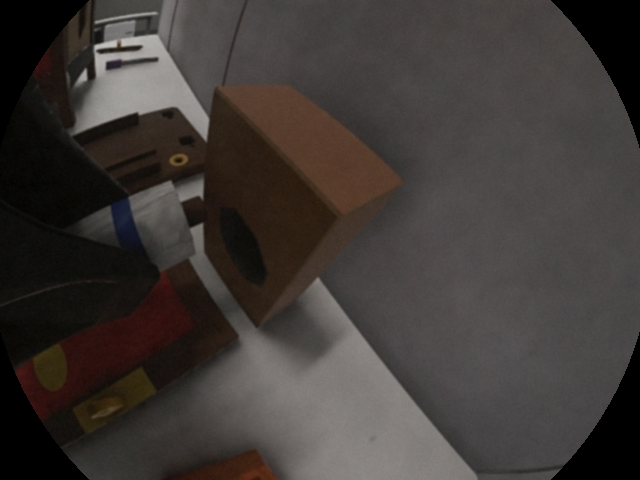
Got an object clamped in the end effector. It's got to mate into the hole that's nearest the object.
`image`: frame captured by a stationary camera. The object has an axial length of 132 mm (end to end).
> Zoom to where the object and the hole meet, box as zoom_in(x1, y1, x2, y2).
zoom_in(40, 80, 310, 350)
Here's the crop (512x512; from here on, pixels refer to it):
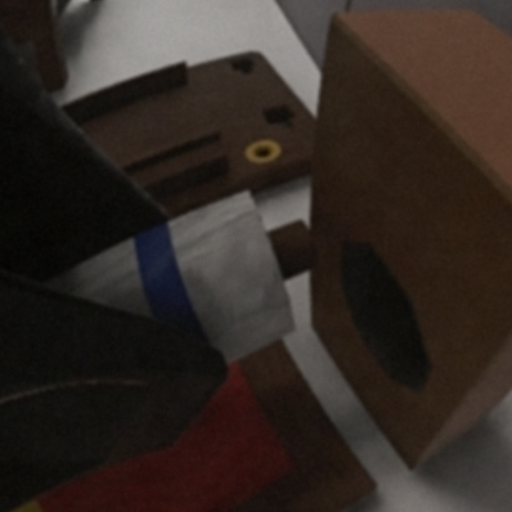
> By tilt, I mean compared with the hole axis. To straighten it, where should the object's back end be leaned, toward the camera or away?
It should be leaned toward the camera.
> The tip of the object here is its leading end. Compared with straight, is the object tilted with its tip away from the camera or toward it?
It's tilted with its tip toward the camera.
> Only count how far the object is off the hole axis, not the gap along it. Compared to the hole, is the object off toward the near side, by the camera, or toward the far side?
Toward the far side, 1.5 mm.
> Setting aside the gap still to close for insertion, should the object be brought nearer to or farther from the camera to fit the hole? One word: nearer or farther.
nearer
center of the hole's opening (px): (379, 318)
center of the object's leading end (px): (309, 243)
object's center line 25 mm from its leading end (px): (178, 299)
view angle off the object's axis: 78°
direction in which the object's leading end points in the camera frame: [0.71, -0.39, 0.58]
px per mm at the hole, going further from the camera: 2.0
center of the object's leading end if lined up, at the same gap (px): (349, 333)
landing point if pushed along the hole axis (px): (340, 231)
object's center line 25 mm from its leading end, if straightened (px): (178, 301)
